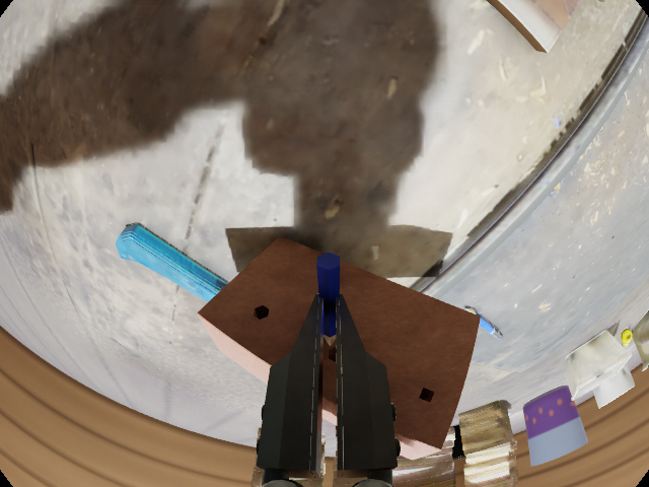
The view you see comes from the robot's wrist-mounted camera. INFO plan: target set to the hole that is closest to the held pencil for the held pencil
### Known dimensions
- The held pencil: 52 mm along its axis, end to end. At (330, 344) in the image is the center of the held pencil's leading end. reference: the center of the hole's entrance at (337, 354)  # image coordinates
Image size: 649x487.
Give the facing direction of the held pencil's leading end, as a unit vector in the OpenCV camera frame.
[0.03, 0.77, 0.64]
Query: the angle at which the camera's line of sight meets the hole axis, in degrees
26
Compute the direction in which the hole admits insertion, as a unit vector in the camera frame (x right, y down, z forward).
[0.00, 0.76, 0.65]
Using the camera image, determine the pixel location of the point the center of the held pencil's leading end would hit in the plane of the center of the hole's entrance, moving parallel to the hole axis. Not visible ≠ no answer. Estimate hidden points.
(330, 350)
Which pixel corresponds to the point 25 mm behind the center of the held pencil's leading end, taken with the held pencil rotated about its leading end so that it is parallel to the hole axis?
(331, 313)
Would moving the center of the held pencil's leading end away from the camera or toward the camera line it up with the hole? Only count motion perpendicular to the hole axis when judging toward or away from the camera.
toward
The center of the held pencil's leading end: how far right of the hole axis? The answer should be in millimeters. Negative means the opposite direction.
-3.3
